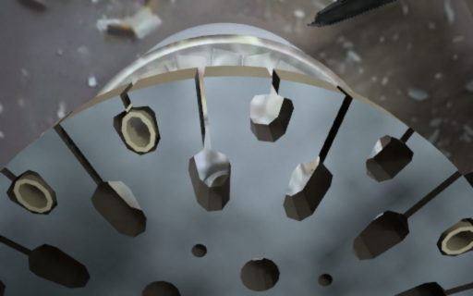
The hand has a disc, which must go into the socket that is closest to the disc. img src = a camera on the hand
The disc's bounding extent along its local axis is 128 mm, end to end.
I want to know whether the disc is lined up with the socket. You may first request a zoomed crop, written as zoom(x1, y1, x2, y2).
zoom(150, 100, 280, 230)
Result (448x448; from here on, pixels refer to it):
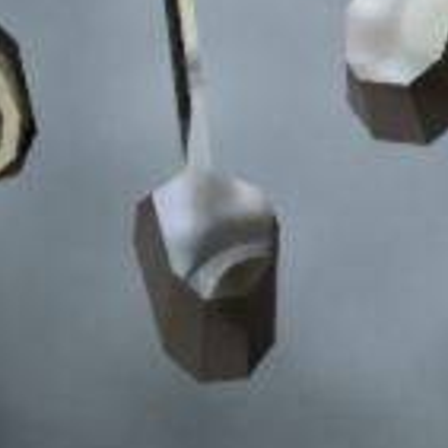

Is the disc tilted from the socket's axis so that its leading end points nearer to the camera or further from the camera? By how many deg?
Nearer, 1°

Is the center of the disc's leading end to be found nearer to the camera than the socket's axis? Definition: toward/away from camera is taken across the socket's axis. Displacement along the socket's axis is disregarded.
Yes
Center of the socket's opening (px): x=265, y=337
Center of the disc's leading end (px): x=264, y=306
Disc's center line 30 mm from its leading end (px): x=268, y=429
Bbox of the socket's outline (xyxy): [160, 239, 369, 431]
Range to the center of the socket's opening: 19.5 cm
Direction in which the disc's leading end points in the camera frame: [-0.03, -0.33, 0.94]
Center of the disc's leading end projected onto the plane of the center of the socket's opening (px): x=264, y=297
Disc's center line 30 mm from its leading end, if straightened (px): x=267, y=423
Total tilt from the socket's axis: 1°
